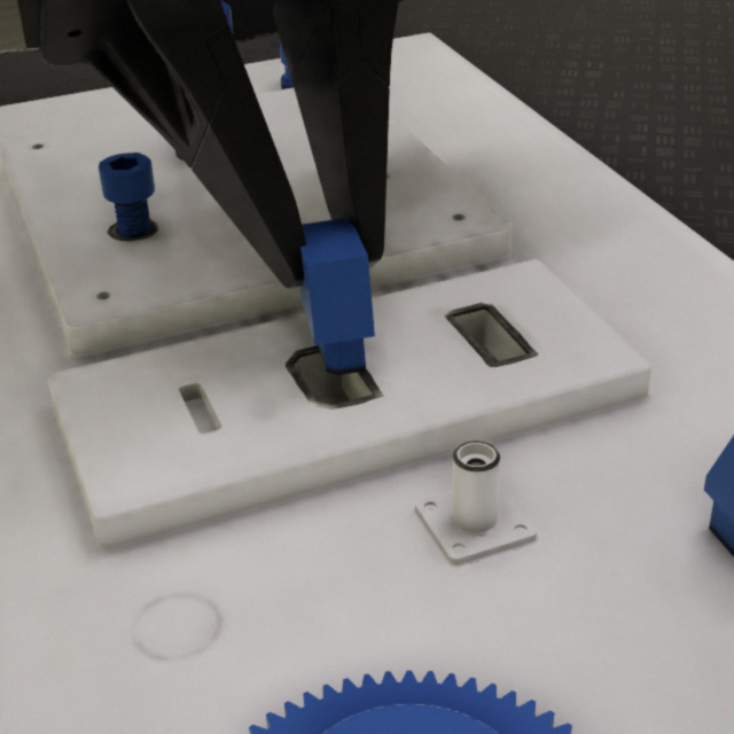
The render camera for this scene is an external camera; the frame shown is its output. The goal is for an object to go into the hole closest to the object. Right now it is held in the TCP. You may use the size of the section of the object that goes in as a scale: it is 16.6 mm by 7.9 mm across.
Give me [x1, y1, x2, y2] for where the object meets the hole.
[220, 170, 470, 420]
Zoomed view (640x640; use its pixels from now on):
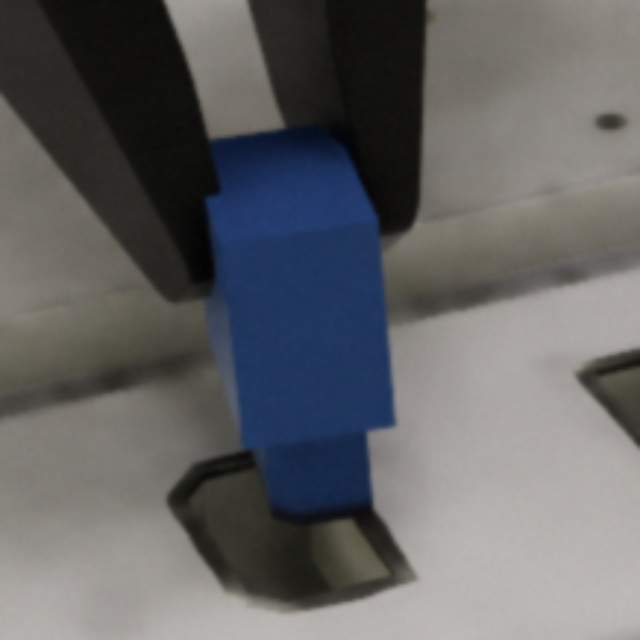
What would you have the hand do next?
Tilt the object's top 2.5 deg right and 6.3 deg to the near side, pivoting on its leading end. Turn it 11.3 deg counterclockwise, as seen from its top. Shift the object 2.3 mm left and 4.5 mm to the near side. Then push it straight in.
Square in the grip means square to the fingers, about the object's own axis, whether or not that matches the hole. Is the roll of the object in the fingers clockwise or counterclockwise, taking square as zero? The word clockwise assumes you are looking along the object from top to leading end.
clockwise
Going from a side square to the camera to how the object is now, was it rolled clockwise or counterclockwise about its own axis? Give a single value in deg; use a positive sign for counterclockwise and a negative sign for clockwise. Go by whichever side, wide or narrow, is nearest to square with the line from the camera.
6.4
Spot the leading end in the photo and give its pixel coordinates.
(308, 475)
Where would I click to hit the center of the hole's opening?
(283, 526)
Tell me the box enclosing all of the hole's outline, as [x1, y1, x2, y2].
[186, 449, 391, 600]
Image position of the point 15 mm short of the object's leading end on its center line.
(291, 309)
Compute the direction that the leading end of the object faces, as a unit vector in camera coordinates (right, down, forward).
[0.08, 0.88, 0.48]
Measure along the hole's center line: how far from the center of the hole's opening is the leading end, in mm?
1.7 mm
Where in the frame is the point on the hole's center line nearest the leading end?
(282, 508)
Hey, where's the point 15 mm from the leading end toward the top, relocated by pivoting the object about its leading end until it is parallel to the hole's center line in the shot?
(300, 318)
